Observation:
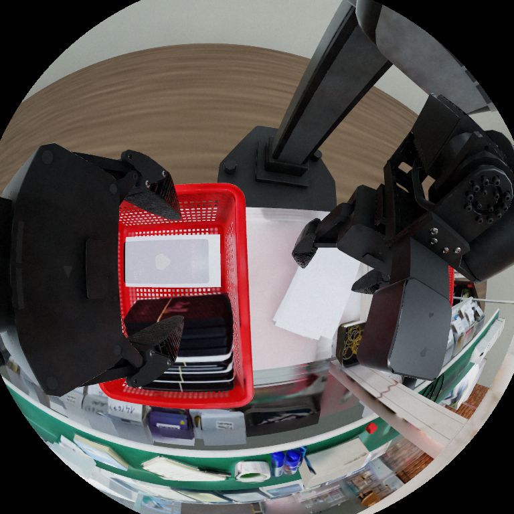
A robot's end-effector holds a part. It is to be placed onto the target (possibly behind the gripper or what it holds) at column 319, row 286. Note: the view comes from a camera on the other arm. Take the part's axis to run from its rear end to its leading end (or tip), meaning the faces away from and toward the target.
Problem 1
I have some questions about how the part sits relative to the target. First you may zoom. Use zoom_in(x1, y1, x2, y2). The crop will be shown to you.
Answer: zoom_in(190, 130, 440, 380)
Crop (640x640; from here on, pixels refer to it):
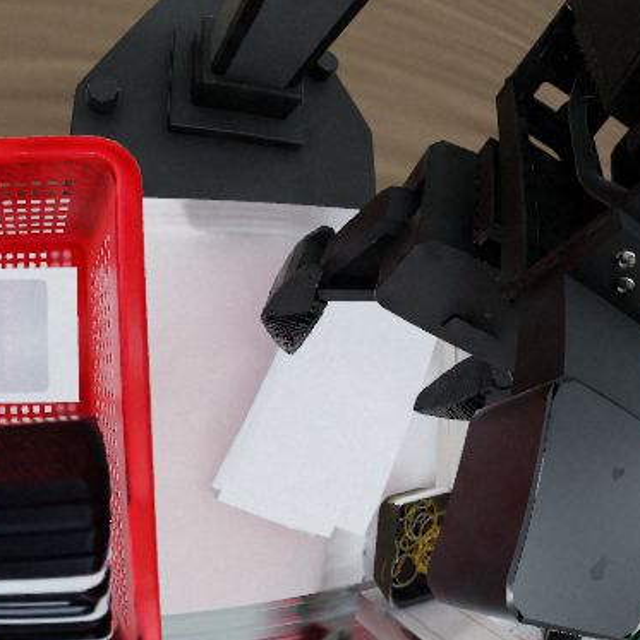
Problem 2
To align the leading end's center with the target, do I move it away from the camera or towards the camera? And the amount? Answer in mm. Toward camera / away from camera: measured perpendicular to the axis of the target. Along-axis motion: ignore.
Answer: 0 mm
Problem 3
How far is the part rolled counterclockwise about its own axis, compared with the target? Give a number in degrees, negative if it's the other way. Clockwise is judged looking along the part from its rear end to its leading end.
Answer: -1.0
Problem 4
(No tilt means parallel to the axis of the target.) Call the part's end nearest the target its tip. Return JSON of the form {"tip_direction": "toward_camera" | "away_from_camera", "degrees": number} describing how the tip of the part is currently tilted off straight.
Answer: {"tip_direction": "away_from_camera", "degrees": 12.4}
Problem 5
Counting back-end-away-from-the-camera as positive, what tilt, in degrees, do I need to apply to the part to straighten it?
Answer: 12.4 degrees
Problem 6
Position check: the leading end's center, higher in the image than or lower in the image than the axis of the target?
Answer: higher
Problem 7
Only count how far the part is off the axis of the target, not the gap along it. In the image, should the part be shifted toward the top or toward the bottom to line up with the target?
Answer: Toward the bottom
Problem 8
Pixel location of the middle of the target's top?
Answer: x=330, y=399
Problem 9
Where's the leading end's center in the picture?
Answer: x=355, y=377
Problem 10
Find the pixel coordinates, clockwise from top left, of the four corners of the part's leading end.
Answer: x=337, y=227, x=450, y=283, x=362, y=536, x=232, y=483
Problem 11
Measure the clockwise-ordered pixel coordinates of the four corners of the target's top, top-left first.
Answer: x=322, y=250, x=420, y=308, x=329, y=538, x=217, y=500
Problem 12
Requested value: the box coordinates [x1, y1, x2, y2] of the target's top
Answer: [217, 250, 420, 538]
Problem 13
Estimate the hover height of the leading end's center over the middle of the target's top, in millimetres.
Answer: 27 mm
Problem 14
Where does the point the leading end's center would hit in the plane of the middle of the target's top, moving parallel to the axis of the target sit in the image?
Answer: x=334, y=375
